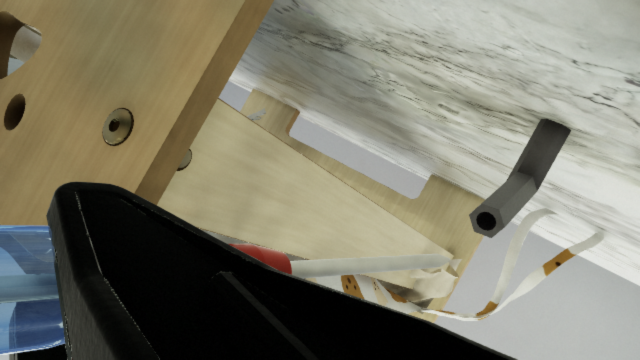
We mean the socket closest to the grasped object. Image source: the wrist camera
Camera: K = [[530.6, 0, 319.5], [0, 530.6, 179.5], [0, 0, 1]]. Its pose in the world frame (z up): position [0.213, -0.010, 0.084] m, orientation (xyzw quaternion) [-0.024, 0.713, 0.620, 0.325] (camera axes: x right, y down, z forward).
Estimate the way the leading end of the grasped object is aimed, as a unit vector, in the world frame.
[-0.27, 0.92, -0.29]
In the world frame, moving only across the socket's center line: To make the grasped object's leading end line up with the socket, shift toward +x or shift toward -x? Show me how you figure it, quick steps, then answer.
Move to the right ≈ 1.8 mm, along [-0.96, -0.14, -0.23]
Move toward the bottom of the picture ≈ -3.3 mm, along [-0.27, 0.52, 0.81]
x: 1.8 × -0.96 + -3.3 × -0.27 = -0.8 mm
So: -x
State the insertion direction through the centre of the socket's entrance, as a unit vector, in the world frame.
[0.00, 0.84, -0.54]
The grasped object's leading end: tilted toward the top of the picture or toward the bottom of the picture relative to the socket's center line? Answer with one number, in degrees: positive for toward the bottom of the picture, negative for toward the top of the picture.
18
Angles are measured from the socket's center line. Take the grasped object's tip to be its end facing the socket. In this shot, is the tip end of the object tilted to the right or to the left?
It's tilted to the right.
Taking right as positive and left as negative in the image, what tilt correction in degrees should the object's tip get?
-11°
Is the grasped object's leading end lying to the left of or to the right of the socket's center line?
left
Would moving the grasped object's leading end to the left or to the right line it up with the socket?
right
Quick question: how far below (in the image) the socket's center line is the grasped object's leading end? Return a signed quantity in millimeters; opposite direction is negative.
3.3
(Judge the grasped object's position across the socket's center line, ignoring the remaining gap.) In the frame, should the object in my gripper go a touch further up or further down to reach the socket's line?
up
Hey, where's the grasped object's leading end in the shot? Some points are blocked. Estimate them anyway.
(448, 259)
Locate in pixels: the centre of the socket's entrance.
(486, 221)
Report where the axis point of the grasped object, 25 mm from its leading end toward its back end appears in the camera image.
(409, 262)
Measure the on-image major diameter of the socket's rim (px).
21
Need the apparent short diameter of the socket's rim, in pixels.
17
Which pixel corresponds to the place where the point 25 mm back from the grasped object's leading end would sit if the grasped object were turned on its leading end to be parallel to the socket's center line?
(419, 289)
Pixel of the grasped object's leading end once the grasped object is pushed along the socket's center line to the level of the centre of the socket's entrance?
(481, 227)
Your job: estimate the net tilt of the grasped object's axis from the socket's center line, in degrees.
21
